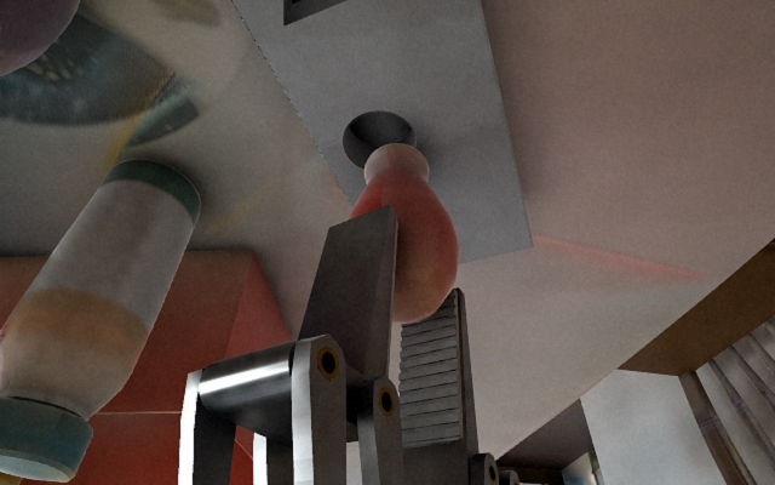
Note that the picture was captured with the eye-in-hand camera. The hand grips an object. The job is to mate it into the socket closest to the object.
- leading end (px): [396, 168]
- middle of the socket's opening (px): [379, 143]
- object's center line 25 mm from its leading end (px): [397, 207]
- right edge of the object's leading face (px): [427, 168]
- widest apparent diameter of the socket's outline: 74 px
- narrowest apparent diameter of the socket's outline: 62 px
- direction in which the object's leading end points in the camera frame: [-0.01, -0.73, 0.68]
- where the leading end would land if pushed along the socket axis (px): [396, 153]
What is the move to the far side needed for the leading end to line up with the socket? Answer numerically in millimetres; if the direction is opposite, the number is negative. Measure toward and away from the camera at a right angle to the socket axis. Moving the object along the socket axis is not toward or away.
-5.2
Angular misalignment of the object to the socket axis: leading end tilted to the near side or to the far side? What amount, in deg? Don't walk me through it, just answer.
0.0 degrees
